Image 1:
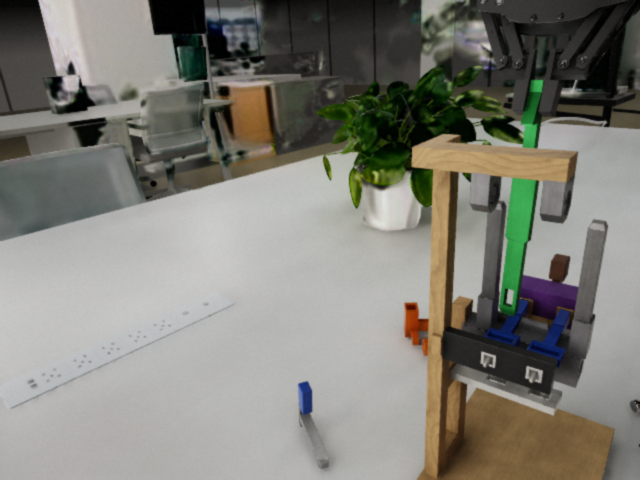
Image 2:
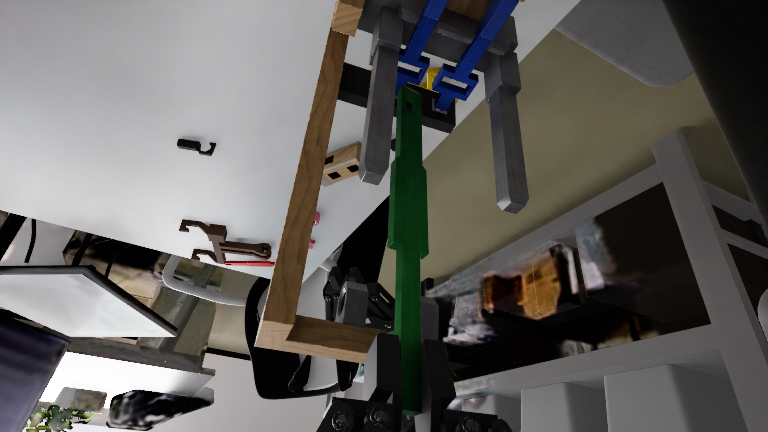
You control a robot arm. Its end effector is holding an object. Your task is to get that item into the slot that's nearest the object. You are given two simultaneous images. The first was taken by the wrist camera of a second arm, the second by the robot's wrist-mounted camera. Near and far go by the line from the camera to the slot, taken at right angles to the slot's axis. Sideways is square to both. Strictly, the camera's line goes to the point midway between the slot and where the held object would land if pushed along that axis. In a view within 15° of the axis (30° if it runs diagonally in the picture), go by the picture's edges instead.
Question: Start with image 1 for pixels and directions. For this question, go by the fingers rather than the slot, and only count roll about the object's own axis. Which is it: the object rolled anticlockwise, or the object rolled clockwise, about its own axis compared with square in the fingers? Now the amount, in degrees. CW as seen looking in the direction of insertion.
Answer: clockwise, 9 deg

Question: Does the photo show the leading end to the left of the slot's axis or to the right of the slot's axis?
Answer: right

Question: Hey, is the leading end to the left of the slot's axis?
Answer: no

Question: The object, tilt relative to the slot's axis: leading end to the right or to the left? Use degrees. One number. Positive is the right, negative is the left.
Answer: -2

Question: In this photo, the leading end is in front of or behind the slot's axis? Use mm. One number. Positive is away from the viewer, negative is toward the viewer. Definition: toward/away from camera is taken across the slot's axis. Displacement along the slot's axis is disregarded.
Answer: +2

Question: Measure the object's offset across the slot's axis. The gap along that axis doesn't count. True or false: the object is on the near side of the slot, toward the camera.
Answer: False

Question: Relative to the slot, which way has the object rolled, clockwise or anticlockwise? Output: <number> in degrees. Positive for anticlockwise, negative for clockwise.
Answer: -10

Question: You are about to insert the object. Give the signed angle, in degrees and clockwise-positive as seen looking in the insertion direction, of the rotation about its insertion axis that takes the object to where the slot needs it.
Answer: -10°

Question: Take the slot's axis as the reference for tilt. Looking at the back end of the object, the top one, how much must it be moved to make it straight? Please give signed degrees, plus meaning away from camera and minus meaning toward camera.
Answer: -6°

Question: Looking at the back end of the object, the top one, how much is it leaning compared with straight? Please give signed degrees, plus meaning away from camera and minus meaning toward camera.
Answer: +6°

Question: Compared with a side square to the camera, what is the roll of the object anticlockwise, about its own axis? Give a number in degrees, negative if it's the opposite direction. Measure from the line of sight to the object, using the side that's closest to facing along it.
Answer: -23
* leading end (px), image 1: x=507, y=314
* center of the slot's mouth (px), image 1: x=501, y=336
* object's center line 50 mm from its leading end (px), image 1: x=516, y=248
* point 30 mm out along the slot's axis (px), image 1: x=505, y=300
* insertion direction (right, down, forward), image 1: [0.06, 0.92, 0.38]
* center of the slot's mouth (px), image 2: x=405, y=69
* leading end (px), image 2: x=409, y=89
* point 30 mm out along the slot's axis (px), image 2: x=403, y=108
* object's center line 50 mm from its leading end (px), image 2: x=408, y=155
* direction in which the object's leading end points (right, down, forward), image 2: [0.04, -0.79, 0.61]
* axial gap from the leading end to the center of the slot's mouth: 18 mm
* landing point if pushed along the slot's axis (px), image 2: x=410, y=66
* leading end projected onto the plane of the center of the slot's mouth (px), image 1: x=505, y=335

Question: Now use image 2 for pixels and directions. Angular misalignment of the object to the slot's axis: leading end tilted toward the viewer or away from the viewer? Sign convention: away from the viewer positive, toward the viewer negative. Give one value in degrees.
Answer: +6

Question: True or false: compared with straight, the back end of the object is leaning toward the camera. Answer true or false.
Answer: true
